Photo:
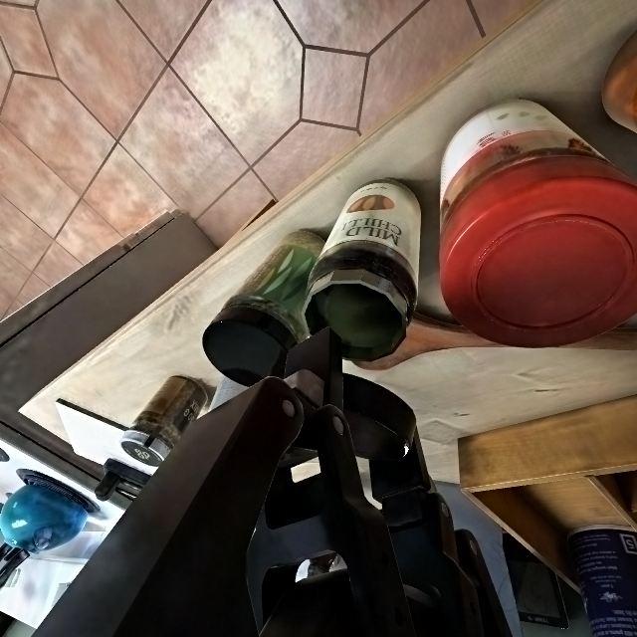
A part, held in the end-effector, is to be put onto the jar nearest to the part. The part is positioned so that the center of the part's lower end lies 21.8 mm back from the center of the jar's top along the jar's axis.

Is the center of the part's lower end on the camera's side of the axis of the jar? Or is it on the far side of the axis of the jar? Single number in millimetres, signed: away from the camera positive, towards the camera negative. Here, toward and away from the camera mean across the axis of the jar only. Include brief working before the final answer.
Leading end at [353, 405], jar at [352, 324]
Gap along the axis ≈ 21.8 mm
Pushed straight on, it lands at [361, 365]
Its miss has a component of 37.2 px away from the camera
Scale that way ≈ 1.68 px/mm
Offset = 37.2 / 1.68 = 22.1 mm
So: +22.1

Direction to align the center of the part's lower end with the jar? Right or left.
left

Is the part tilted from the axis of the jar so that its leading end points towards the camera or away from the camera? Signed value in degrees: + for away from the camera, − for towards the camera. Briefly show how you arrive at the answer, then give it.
Leading end at [353, 405]
10 mm back along its center line: [345, 428]
If it were straight, that would be at [348, 427]
The difference has a component of 3.0 px away from the camera
At about 1.47 px/mm, that's 3.0 / 1.47 = 2.0 mm
Its tail end leans asin(2.0 / 10) = 12° that way, so its leading end points towards the camera
So: -12

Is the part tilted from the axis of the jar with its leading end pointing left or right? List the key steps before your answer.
Leading end at [353, 405]
10 mm back along its center line: [345, 428]
If it were straight, that would be at [348, 427]
The difference has a component of 2.2 px left
At about 2.69 px/mm, that's 2.2 / 2.69 = 0.8 mm
Its tail end leans asin(0.8 / 10) = 5° that way, so its leading end points right
So: right
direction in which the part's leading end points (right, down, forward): [0.34, -0.74, 0.57]
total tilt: 13°
